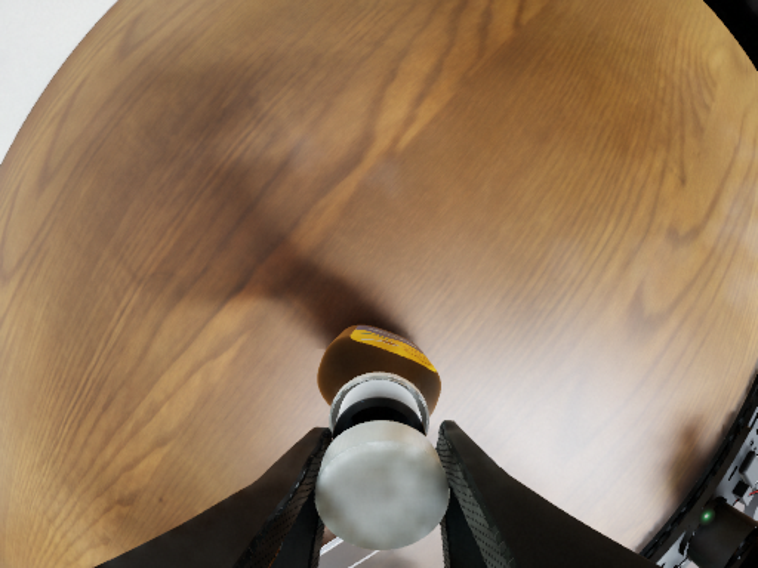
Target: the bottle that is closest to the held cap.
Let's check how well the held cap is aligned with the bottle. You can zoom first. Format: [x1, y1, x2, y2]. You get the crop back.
[300, 378, 490, 568]
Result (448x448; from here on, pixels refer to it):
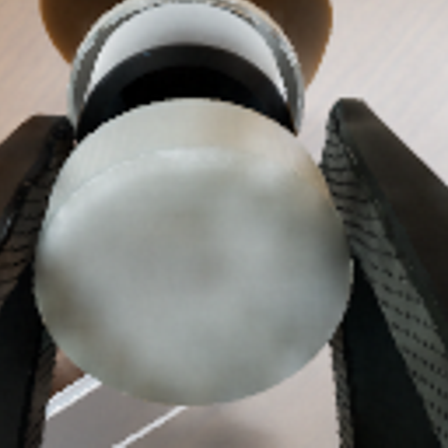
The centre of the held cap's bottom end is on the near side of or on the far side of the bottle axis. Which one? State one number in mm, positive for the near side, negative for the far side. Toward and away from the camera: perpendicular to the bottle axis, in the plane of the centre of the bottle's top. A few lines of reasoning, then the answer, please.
Leading end at (190, 229), bottle at (185, 146)
Gap along the axis ≈ 6.5 mm
Pushed straight on, it lands at (190, 201)
Its miss has a component of 54.8 px to the far side
Scale that way ≈ 7.64 px/mm
Offset = 54.8 / 7.64 = 7.2 mm
Final answer: -7.2
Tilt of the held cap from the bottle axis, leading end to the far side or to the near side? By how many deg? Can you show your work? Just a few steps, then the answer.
If it were straight, the held cap would be seen about 31° from end-on
It's seen about 26° from end-on
Its tail end leans 31 - 26 = 5° to the near side, so its leading end points to the far side
Final answer: 5 deg to the far side
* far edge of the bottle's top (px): (185, 240)
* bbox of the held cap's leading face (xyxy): [48, 98, 332, 342]
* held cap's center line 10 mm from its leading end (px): (192, 272)
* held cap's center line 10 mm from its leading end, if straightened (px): (191, 278)
